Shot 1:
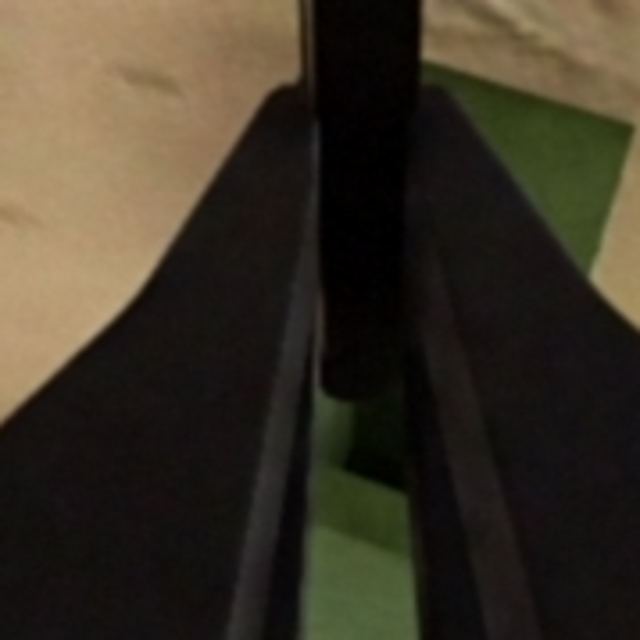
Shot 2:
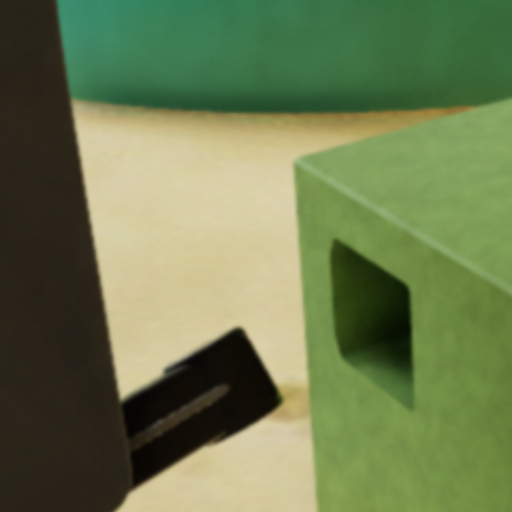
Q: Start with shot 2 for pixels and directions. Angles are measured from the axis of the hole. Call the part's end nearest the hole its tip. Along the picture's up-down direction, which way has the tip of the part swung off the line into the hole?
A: Upward
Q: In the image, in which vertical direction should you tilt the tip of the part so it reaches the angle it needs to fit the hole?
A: Down
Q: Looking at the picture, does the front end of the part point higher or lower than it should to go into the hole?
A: higher
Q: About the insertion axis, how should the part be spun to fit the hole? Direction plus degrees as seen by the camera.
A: CW 33°
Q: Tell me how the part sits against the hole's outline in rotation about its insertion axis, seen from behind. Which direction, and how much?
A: Counterclockwise, 33 degrees
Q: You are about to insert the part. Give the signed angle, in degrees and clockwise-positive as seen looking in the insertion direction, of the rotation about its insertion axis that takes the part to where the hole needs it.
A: +33°
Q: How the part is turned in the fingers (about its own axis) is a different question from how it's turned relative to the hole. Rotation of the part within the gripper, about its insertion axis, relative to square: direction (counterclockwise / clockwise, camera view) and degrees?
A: counterclockwise, 12°
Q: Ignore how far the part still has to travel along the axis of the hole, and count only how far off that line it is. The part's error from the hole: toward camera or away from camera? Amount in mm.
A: Toward camera, 3 mm.
